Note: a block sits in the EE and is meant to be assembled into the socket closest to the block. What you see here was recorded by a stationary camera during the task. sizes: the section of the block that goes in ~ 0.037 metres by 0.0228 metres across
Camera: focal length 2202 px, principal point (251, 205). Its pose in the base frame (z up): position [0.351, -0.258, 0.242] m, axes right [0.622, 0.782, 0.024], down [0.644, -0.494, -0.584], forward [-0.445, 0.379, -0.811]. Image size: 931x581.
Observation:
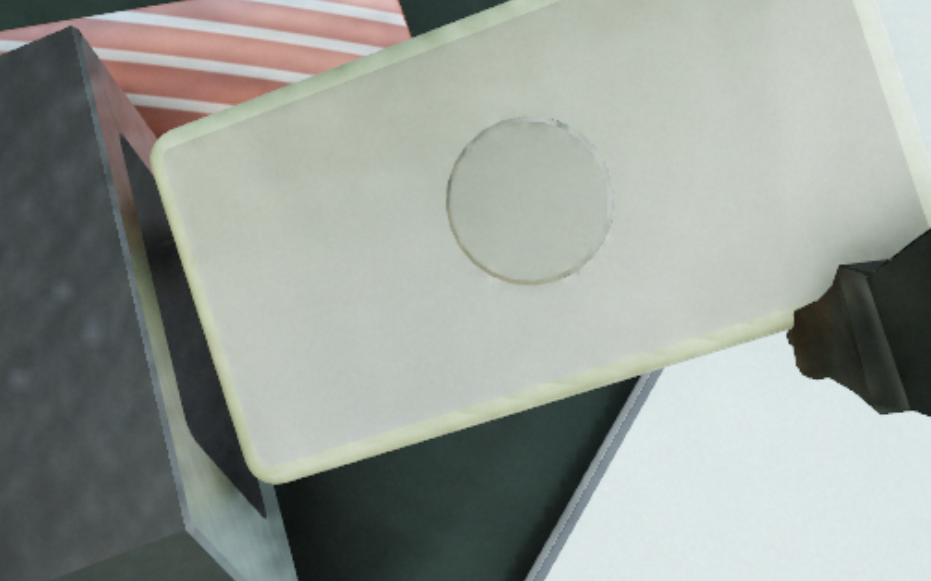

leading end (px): (226, 308)
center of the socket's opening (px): (192, 324)
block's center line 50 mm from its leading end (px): (691, 157)
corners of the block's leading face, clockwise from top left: (138, 143), (211, 147), (307, 460), (243, 487)
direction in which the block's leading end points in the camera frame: [-0.91, 0.31, 0.29]
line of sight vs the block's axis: 71.6°
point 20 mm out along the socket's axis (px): (370, 255)
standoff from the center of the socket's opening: 0.0040 m
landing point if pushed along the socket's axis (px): (190, 322)
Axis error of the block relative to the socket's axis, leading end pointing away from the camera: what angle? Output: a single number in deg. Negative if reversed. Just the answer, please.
+7.6
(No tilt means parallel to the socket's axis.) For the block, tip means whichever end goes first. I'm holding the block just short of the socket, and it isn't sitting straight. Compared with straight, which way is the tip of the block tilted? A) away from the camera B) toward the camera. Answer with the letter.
A
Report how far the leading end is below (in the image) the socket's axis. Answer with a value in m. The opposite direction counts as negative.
-0.0003
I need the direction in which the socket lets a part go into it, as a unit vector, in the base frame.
[-0.41, -0.84, -0.36]
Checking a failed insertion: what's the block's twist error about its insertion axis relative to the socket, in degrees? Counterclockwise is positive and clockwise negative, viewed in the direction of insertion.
29.4°
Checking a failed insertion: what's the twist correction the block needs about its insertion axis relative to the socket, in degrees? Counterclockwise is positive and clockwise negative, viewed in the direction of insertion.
-29.4°
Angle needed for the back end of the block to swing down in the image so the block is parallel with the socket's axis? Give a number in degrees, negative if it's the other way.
-3.2
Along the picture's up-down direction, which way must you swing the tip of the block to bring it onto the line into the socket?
Downward
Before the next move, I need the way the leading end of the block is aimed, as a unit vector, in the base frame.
[-0.50, -0.75, -0.44]
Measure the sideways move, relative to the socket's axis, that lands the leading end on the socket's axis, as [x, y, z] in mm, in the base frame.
[0.1, 0.2, -0.5]
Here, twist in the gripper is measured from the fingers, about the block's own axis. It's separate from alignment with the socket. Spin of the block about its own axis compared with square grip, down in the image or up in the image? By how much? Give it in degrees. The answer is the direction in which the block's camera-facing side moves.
down, 12.9°
